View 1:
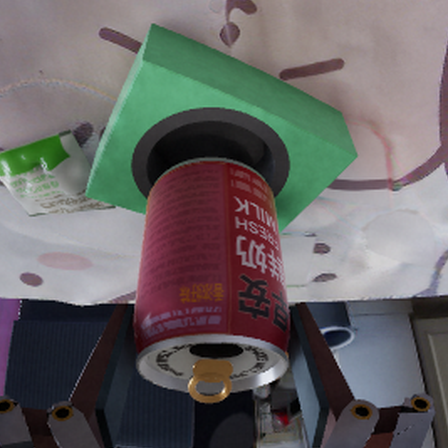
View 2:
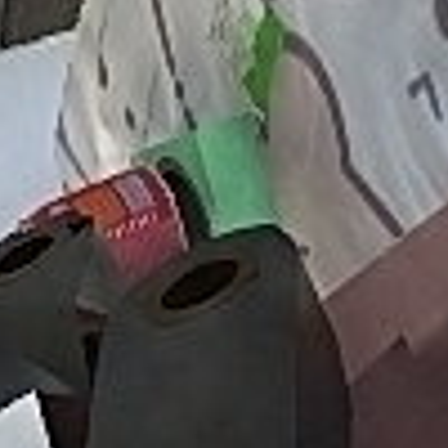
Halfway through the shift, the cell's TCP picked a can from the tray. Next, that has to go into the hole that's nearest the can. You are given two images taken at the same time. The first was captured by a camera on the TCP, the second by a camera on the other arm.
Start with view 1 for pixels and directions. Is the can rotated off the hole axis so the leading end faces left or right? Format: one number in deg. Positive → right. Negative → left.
0

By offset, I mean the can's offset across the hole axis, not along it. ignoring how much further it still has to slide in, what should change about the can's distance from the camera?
make it closer

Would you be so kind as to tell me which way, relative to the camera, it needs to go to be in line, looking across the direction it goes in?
Toward the camera

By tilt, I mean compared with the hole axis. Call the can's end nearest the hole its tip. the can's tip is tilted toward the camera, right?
no

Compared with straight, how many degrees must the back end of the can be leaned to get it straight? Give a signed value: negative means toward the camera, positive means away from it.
+2°
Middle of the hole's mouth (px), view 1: (210, 172)
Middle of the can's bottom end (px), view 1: (210, 203)
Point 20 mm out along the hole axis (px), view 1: (210, 201)
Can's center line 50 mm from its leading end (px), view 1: (211, 287)
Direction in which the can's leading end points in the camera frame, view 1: [-0.01, -0.78, 0.62]
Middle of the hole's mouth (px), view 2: (184, 228)
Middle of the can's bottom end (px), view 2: (160, 219)
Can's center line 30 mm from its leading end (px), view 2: (119, 238)
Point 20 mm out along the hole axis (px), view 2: (157, 239)
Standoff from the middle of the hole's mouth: 13 mm
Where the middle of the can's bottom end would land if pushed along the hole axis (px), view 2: (177, 213)
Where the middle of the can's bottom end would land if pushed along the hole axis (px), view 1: (210, 185)

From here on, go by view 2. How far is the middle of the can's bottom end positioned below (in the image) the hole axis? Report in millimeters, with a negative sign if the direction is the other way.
-9

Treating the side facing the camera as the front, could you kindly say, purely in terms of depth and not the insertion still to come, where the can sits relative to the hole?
Behind it
